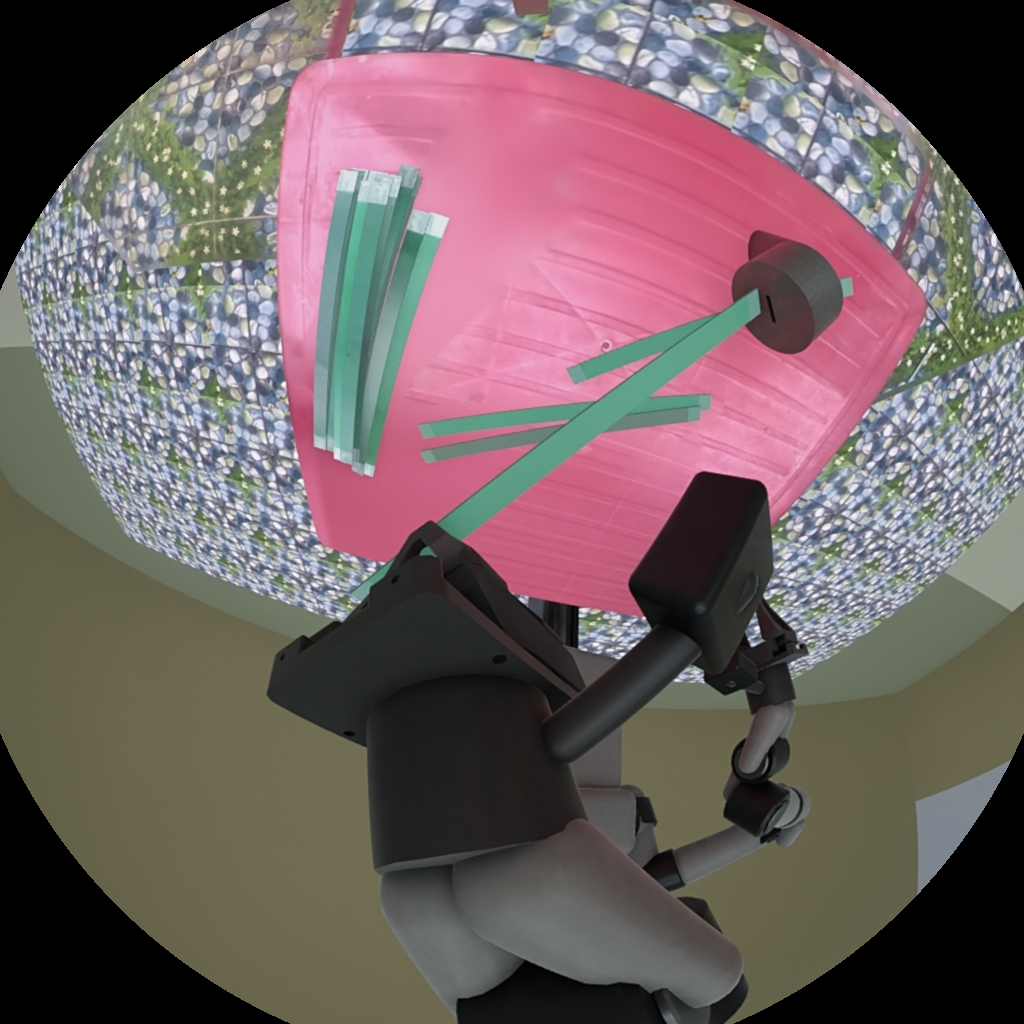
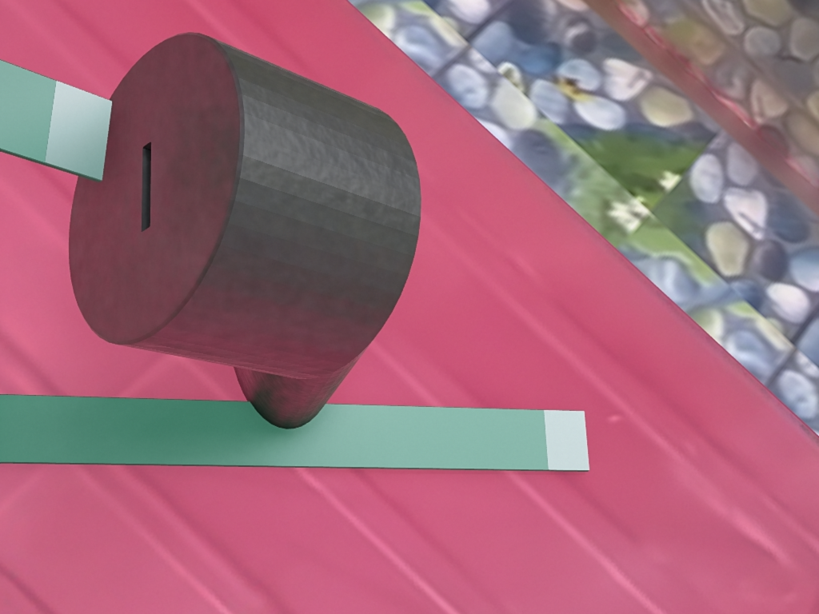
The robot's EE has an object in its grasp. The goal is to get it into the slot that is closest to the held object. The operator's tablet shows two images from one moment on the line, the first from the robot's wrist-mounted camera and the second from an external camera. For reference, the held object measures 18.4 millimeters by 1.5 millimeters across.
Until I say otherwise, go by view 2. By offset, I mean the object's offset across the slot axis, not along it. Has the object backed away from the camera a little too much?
Yes

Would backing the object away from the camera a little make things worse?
Yes

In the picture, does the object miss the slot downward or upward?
It misses upward in the picture.

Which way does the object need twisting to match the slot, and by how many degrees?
Counterclockwise, 9°

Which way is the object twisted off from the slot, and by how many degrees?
Clockwise, 9°

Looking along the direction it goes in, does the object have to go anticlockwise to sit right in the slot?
Yes
